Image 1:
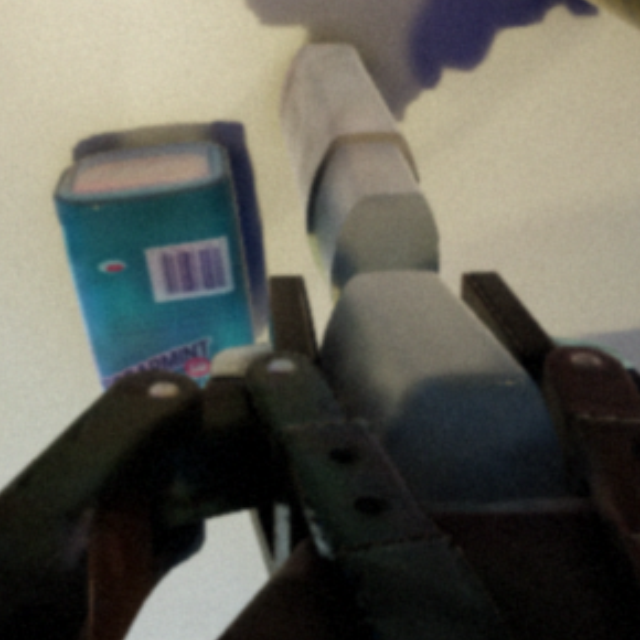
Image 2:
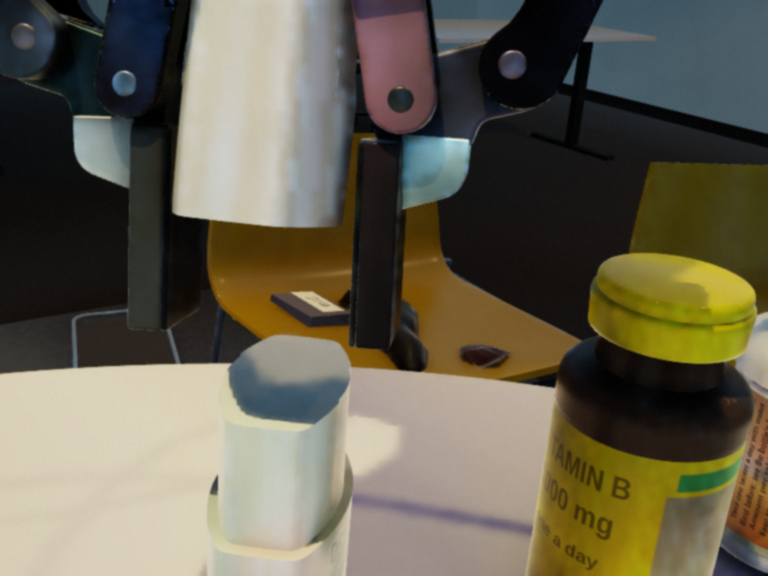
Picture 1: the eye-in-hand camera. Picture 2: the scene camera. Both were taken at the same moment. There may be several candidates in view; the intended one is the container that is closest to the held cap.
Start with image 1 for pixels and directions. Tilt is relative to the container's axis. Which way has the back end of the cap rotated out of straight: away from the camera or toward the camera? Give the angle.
Toward the camera, 15°
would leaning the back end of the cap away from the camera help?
yes
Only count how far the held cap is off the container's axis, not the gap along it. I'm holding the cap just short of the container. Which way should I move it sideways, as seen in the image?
Right.
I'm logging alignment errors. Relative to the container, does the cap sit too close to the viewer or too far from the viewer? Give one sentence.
It sits too far from the viewer.
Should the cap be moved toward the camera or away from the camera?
toward the camera
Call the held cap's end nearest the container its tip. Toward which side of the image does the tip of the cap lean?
Left
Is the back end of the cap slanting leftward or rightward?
It slants rightward.
